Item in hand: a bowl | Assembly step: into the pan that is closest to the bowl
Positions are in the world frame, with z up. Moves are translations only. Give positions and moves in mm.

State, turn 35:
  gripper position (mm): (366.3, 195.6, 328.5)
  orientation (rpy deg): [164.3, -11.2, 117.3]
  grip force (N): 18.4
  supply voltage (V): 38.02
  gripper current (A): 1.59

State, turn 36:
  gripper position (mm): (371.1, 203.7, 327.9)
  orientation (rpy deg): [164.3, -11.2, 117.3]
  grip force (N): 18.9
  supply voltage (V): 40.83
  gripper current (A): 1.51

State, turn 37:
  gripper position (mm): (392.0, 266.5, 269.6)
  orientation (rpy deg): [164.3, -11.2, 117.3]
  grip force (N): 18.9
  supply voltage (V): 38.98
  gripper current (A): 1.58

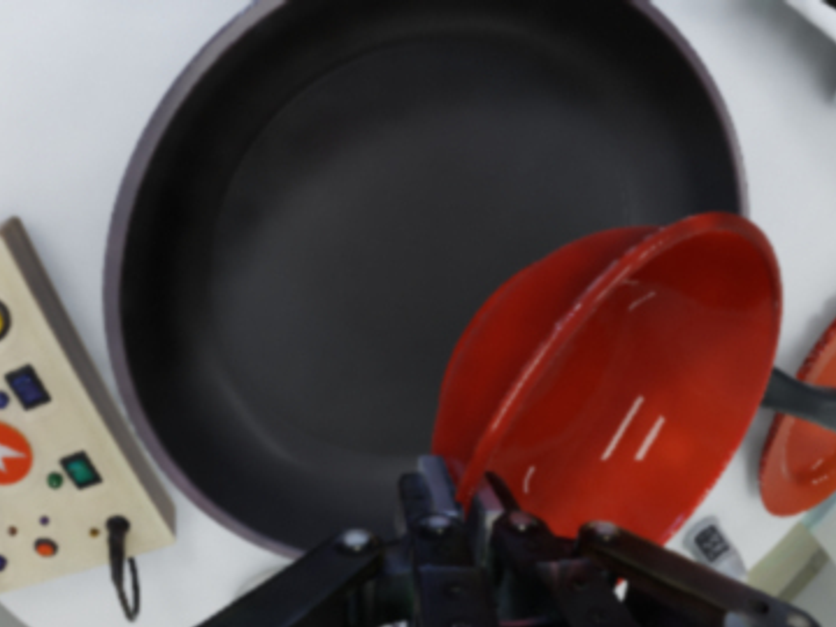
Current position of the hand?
(392.0, 266.5, 269.6)

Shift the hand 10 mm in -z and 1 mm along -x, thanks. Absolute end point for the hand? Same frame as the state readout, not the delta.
(391.0, 266.5, 259.6)

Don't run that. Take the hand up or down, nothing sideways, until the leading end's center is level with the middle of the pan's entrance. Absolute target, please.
(392.0, 266.5, 231.4)
